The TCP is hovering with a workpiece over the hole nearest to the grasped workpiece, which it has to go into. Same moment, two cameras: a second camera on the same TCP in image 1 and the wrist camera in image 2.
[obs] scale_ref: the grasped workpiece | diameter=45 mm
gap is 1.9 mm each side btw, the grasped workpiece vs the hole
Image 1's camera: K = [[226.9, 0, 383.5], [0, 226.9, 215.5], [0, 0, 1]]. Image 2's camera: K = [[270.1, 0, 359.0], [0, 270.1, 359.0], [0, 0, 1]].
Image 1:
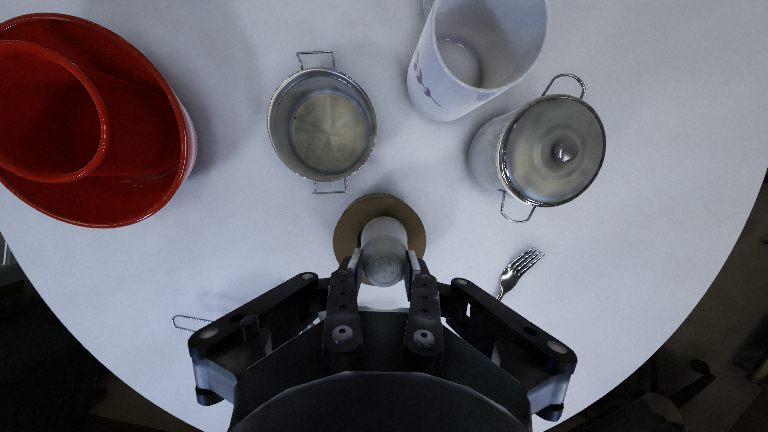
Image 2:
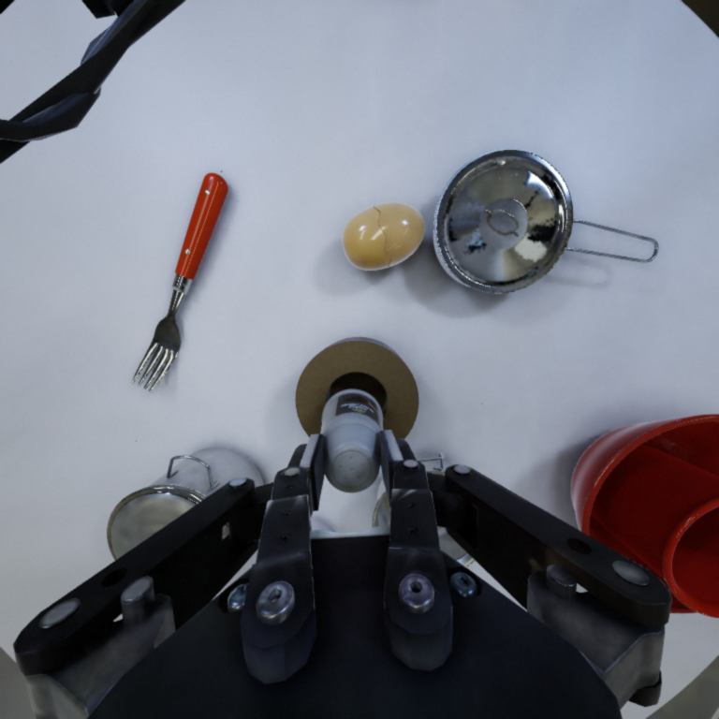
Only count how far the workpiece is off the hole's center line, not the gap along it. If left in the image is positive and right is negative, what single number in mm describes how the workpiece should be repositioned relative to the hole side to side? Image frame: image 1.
+4.7 mm
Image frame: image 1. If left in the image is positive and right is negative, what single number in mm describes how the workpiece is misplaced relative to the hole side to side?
-4.7 mm
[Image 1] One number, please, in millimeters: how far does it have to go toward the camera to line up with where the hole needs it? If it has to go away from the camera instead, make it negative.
-7.7 mm
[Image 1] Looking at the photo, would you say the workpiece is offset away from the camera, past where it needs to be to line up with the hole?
No
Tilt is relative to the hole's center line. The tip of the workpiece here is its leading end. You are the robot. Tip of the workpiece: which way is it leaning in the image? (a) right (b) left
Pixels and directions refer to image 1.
a
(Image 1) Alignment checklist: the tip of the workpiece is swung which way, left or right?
right
